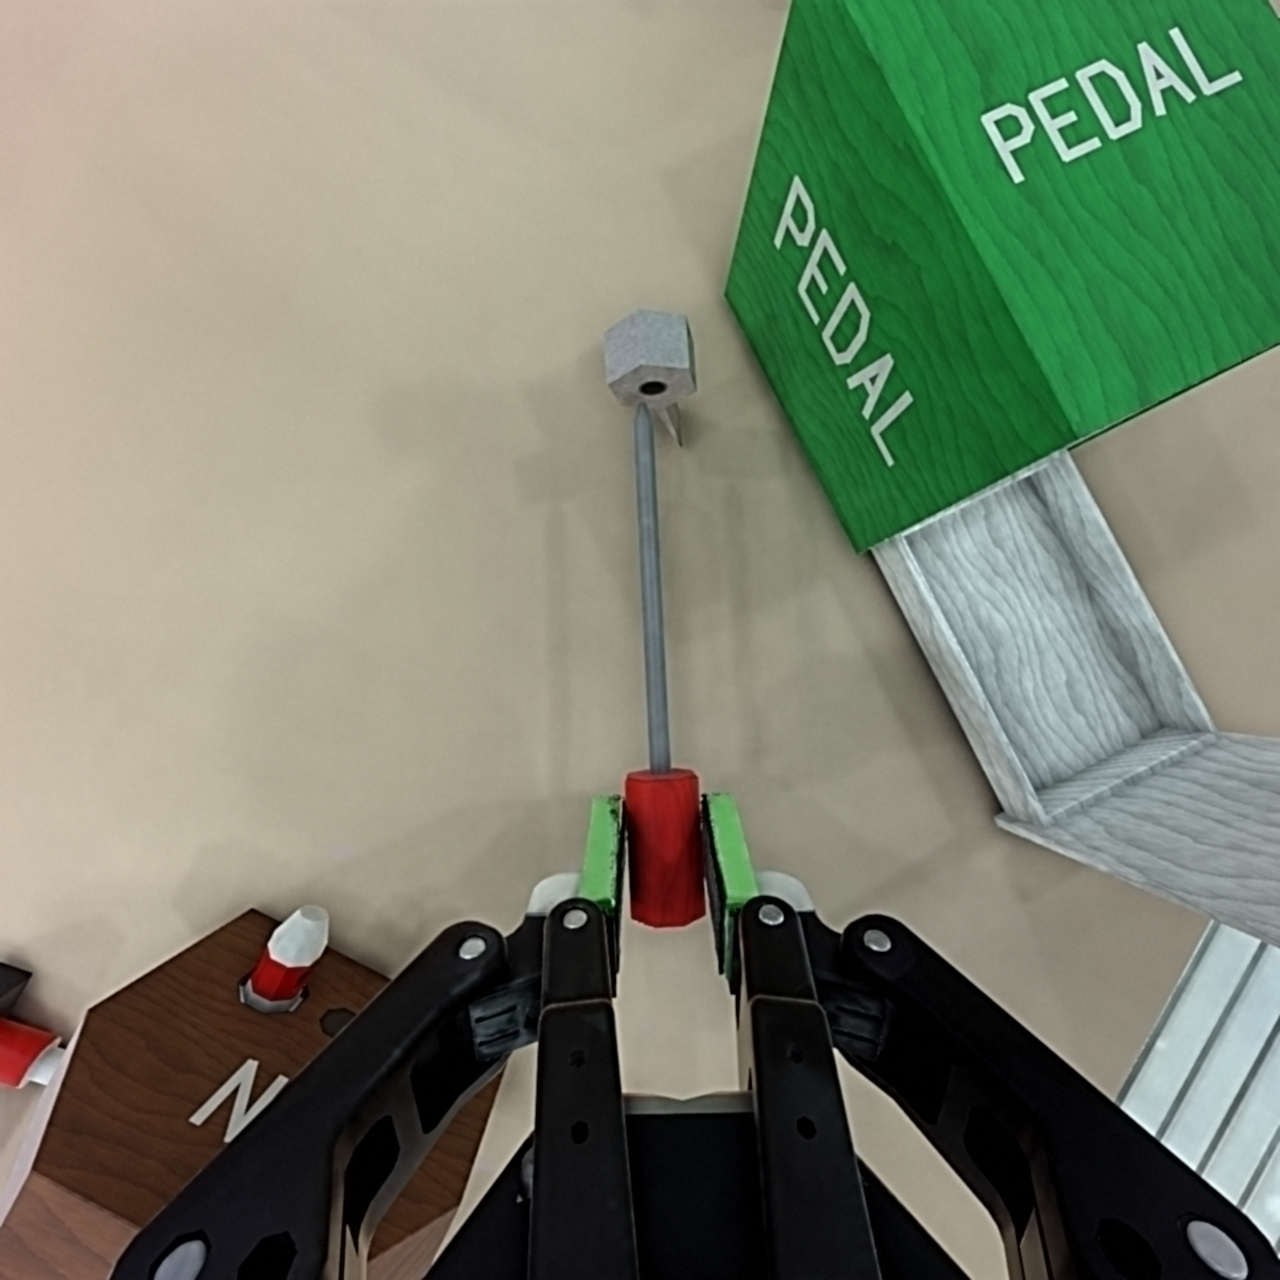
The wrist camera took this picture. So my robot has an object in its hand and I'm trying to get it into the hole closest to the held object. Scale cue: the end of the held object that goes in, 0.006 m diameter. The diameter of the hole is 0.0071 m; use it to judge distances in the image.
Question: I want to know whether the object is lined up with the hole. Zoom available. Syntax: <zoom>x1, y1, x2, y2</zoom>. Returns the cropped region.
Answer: <zoom>530, 330, 710, 510</zoom>
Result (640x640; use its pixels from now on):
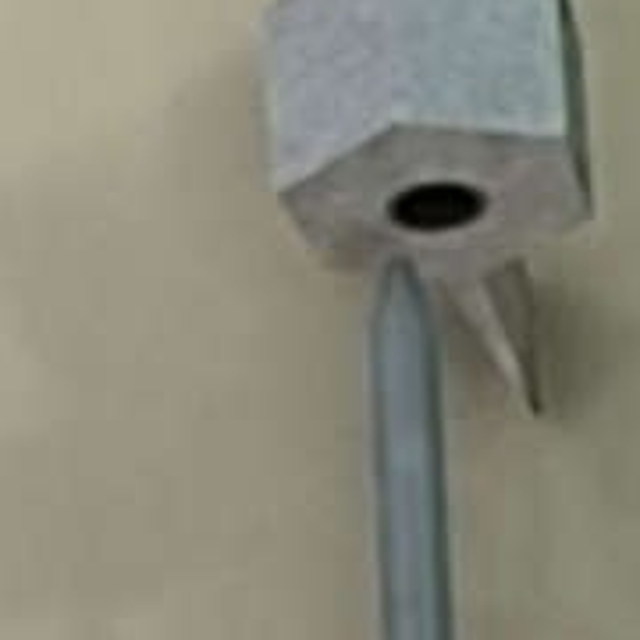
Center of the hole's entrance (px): (437,207)
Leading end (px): (398,261)
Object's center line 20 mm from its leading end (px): (410,497)
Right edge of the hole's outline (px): (480,203)
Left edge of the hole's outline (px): (393,211)
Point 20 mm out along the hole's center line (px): (452,448)
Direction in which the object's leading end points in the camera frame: [-0.05, -1.00, 0.08]
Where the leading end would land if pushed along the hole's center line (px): (396,222)
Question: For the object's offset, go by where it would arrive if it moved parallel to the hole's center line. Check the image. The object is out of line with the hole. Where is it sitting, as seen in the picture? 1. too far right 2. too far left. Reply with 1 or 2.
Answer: 2
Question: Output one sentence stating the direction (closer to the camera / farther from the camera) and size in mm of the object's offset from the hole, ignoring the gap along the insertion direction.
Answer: The object is 2 mm farther from the camera.
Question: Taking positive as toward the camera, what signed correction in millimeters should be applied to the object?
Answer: +2 mm
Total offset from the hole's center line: 4 mm
